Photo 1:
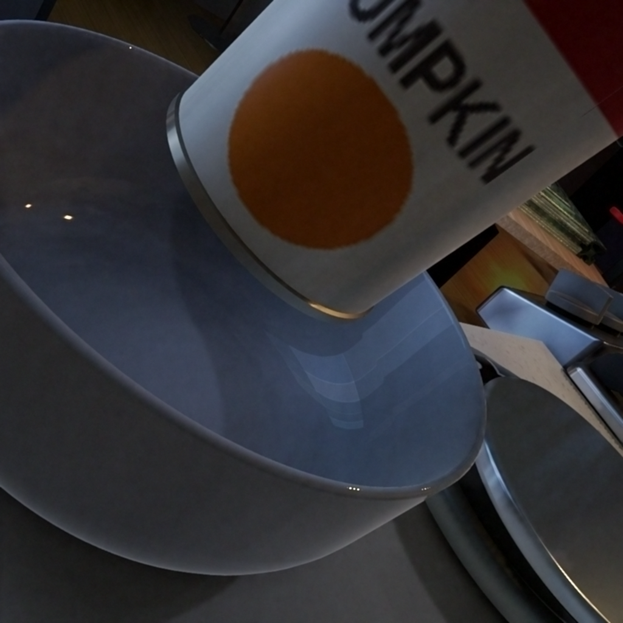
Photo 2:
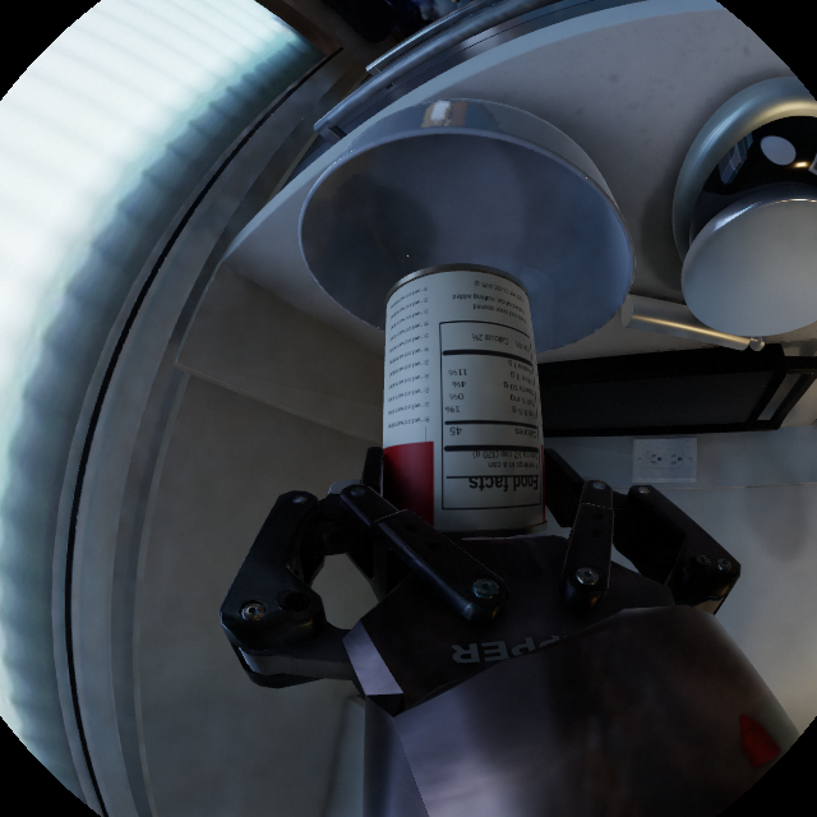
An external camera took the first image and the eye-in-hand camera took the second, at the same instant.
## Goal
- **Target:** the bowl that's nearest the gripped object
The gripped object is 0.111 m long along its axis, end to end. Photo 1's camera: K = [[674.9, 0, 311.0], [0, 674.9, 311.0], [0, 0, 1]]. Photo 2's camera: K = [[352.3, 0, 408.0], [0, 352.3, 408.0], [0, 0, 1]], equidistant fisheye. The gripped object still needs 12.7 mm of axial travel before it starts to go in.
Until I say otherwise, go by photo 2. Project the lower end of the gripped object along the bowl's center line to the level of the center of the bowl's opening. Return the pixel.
(460, 287)
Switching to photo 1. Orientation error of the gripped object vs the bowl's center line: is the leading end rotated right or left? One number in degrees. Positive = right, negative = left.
-10
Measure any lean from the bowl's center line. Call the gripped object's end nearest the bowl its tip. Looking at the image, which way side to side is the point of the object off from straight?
Left
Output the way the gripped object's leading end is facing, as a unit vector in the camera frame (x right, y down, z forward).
[-0.73, 0.52, 0.45]
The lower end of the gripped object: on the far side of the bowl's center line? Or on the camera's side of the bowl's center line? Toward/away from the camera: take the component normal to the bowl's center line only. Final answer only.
Camera's side
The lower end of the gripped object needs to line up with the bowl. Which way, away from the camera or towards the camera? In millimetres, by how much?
Away, 7 mm
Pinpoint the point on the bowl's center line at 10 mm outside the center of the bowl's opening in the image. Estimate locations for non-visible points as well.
(277, 201)
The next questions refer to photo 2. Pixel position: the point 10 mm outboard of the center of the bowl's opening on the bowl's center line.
(460, 293)
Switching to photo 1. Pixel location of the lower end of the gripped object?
(279, 204)
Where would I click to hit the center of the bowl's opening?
(257, 227)
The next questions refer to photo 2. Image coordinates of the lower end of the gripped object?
(457, 306)
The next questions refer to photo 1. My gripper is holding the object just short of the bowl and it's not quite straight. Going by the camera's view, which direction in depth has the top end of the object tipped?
Toward the camera
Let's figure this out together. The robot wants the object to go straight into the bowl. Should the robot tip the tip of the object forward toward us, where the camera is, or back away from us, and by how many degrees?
Forward toward us, 2 degrees.
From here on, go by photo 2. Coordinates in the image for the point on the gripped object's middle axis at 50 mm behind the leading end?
(461, 398)
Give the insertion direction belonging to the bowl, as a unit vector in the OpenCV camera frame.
[0.18, -0.94, 0.28]
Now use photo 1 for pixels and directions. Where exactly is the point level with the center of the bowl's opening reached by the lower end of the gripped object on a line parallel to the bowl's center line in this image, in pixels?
(252, 237)
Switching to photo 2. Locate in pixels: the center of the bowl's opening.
(462, 279)
